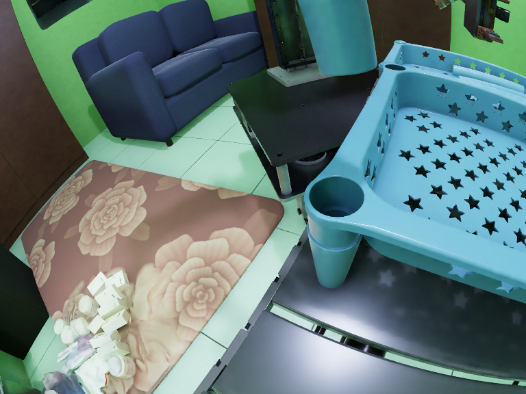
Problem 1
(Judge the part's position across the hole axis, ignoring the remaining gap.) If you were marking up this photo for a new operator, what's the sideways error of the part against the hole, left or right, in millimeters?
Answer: Right, 4.1 mm

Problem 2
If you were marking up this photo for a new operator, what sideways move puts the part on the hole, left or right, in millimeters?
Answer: Left, 4.1 mm

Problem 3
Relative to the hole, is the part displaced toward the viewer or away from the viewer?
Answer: Away from the viewer

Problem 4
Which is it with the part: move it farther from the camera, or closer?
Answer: Move it closer to the camera, 14.0 mm.

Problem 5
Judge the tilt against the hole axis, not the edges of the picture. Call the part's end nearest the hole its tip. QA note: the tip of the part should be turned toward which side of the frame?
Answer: Left

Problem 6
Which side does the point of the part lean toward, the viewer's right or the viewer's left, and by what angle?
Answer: The viewer's right, 7°
